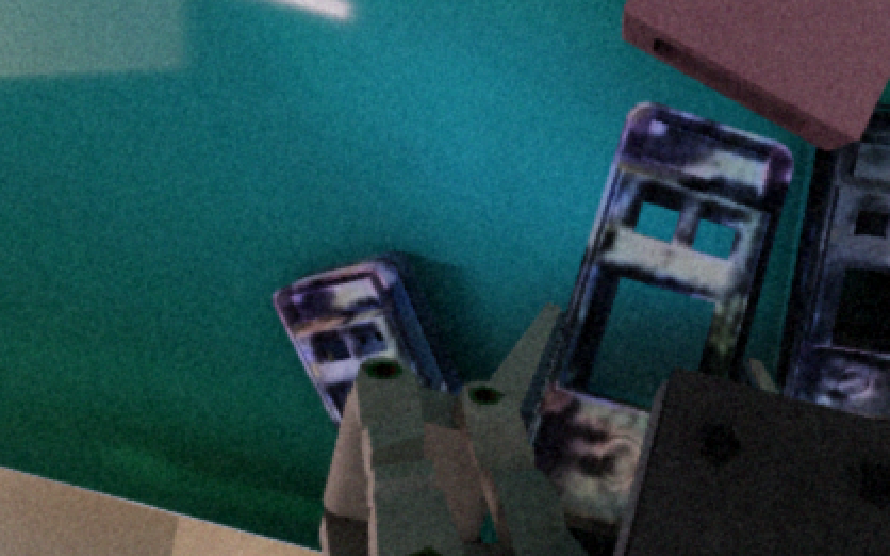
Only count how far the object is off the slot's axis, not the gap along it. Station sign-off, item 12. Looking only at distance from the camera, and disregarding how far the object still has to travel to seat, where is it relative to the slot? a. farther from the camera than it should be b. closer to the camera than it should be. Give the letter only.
a

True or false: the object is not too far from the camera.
False

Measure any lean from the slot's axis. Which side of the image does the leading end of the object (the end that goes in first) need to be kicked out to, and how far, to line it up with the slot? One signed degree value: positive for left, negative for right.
-11°
